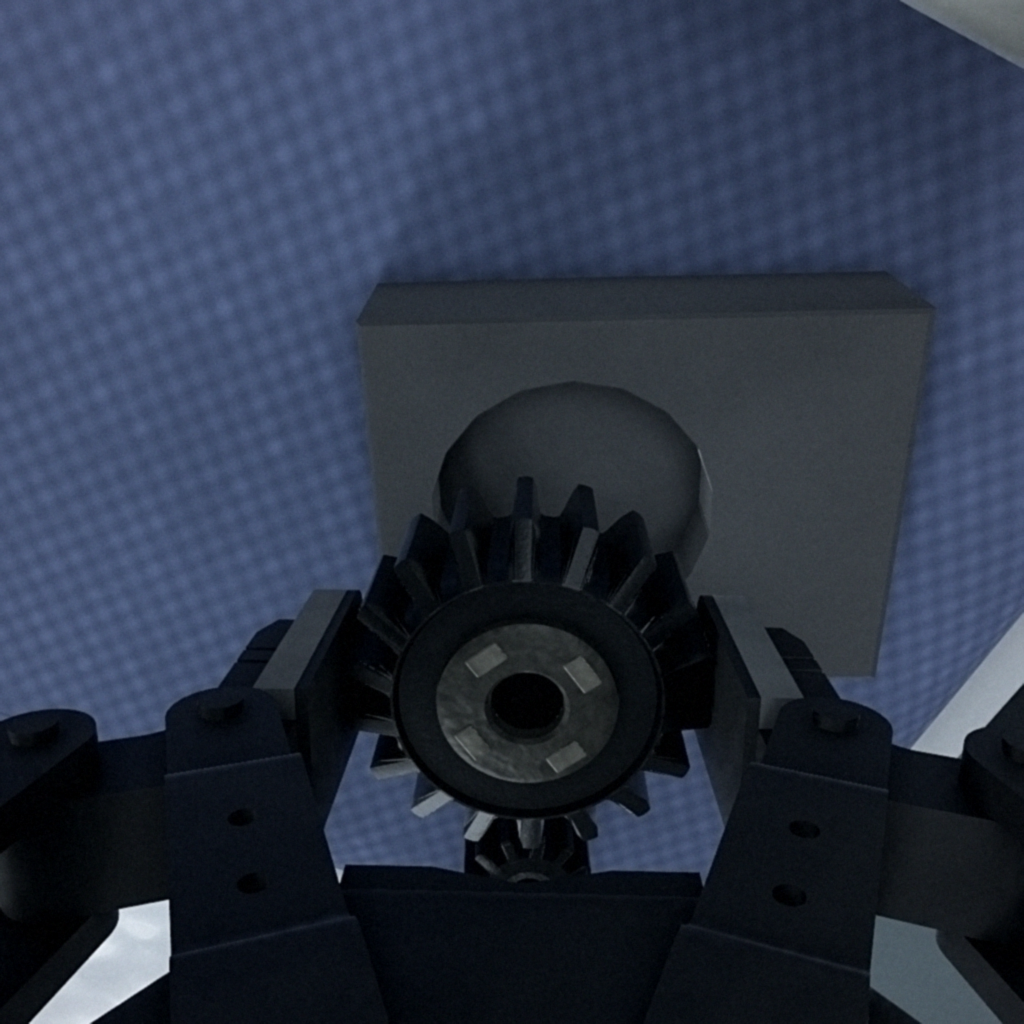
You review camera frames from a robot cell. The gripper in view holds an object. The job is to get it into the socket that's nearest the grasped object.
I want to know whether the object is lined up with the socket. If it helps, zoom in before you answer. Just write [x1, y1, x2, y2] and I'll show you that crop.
[160, 340, 730, 910]
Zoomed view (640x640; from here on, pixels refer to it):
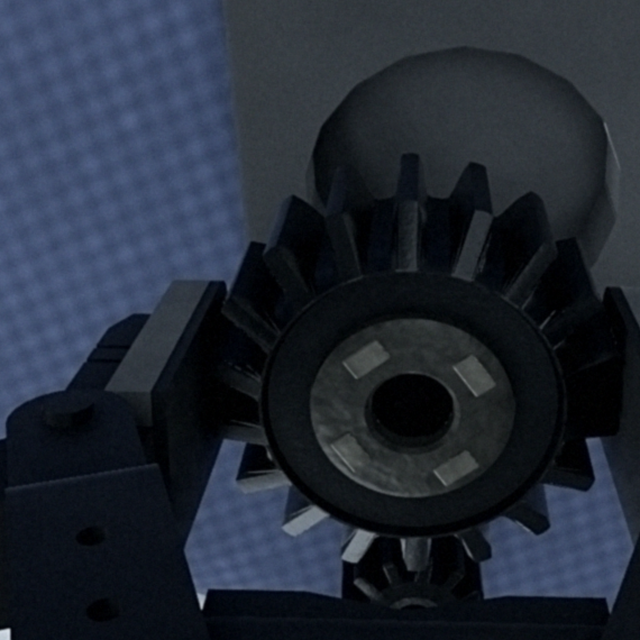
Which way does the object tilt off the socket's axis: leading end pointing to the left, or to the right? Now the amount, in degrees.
0°
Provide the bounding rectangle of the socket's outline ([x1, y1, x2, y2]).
[306, 46, 618, 328]
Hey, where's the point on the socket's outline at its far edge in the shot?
(465, 328)
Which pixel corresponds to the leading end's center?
(414, 328)
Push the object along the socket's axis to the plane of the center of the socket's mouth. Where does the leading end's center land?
(415, 206)
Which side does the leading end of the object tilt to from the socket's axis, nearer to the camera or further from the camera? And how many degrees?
7° further
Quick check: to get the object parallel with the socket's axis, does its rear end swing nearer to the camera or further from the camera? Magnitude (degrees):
7° further
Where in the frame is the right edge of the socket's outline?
(621, 190)
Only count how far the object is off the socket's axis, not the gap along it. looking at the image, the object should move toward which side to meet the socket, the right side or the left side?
the right side
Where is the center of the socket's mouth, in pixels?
(462, 196)
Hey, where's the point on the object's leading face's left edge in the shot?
(229, 334)
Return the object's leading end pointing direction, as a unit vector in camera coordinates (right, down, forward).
[0.03, -0.34, 0.94]
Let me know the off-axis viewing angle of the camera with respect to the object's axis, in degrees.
27
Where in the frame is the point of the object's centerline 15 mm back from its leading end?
(412, 382)
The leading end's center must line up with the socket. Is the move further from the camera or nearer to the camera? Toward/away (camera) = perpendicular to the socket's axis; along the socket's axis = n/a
Nearer
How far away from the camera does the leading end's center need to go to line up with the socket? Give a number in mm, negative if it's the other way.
-1.6
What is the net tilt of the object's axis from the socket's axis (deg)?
7
